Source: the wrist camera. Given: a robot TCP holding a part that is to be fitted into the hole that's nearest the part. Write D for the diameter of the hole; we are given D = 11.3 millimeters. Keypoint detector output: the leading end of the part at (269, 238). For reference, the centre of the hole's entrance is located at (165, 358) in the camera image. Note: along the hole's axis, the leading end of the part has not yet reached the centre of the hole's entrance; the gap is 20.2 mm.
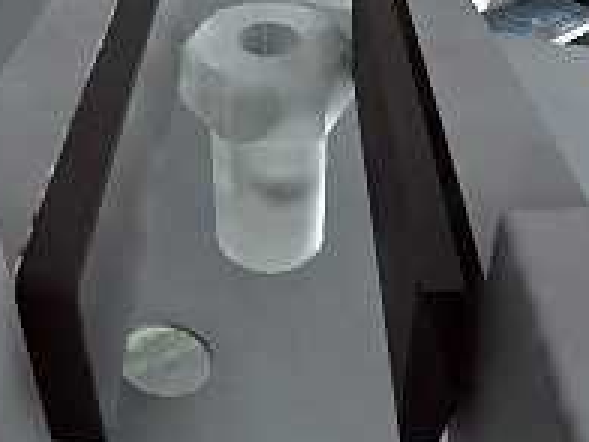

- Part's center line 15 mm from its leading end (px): (269, 127)
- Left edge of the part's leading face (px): (218, 234)
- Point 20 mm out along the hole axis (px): (183, 243)
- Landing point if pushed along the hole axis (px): (241, 353)
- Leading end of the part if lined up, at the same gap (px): (183, 241)

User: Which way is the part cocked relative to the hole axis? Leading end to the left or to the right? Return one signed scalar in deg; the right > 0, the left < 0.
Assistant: 10

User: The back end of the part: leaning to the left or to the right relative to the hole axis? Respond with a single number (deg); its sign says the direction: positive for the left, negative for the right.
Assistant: 10

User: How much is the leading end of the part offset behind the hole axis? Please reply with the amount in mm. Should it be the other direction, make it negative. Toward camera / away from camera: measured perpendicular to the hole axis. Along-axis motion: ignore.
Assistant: 3.1

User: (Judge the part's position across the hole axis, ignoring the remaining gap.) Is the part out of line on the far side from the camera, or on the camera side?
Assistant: On the far side from the camera, 3.1 mm.

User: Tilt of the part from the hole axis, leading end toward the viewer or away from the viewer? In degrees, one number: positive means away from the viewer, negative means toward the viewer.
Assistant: 1

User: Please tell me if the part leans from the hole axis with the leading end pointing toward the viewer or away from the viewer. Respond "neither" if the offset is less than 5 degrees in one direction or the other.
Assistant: neither
